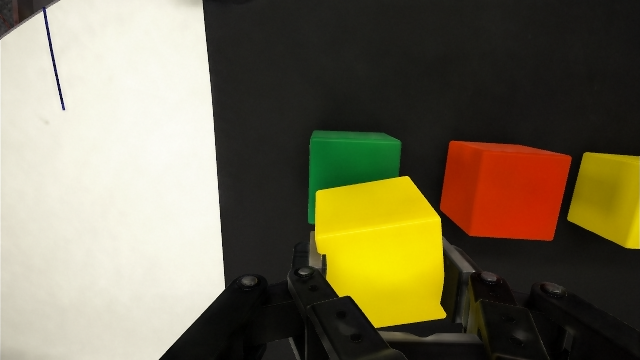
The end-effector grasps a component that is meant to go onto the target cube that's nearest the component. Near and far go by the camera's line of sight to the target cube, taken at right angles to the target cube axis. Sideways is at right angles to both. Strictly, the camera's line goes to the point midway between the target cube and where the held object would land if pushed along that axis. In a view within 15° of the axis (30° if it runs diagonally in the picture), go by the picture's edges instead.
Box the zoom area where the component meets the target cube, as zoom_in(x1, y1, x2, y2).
zoom_in(280, 70, 540, 330)
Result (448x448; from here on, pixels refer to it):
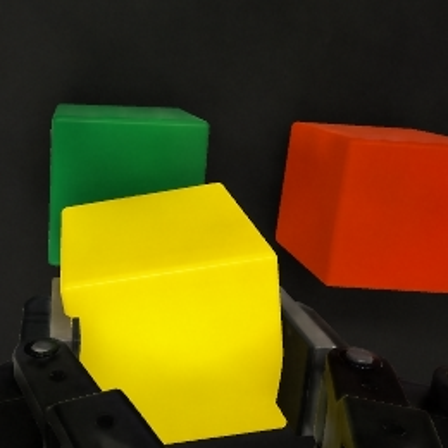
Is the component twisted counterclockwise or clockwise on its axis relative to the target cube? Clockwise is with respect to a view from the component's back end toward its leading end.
Counterclockwise
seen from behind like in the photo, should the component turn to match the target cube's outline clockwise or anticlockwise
clockwise
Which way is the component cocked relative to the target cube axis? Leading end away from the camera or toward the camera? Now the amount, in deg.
6° toward
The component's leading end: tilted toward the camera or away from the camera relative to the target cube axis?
Toward
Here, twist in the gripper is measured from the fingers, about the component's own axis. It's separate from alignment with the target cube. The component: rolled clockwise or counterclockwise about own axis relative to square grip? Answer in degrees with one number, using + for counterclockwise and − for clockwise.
12
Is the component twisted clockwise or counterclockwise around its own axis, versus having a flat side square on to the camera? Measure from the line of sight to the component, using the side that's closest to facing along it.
Clockwise
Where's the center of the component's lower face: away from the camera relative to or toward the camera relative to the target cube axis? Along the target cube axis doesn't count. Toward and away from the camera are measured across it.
Away
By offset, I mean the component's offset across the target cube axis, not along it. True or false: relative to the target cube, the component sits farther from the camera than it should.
True
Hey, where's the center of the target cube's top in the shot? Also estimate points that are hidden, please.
[127, 196]
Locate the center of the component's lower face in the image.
[151, 265]
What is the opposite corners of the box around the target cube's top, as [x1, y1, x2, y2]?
[47, 116, 211, 272]
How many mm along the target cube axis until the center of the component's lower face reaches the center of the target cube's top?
Unclear when looking along the axis: about 0 to 9 mm. A look from the side would settle it.
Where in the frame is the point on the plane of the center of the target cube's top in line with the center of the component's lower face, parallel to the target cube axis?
[148, 258]
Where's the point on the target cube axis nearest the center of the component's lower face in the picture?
[128, 201]
